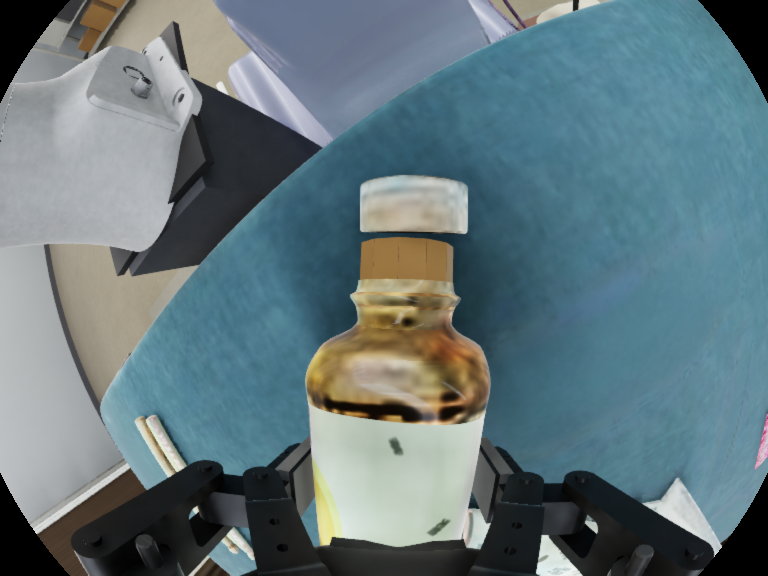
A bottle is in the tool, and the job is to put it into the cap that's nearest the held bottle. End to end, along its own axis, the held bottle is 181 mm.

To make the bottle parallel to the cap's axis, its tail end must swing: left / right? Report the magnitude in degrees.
0 degrees

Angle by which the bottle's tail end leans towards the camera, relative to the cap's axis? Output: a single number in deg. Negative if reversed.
12
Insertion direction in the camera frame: [0.01, -0.98, -0.17]
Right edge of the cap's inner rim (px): [461, 233]
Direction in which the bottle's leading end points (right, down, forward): [0.03, -1.00, 0.03]
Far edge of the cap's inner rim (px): [413, 233]
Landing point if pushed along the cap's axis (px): [406, 232]
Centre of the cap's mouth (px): [413, 232]
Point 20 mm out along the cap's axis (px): [412, 284]
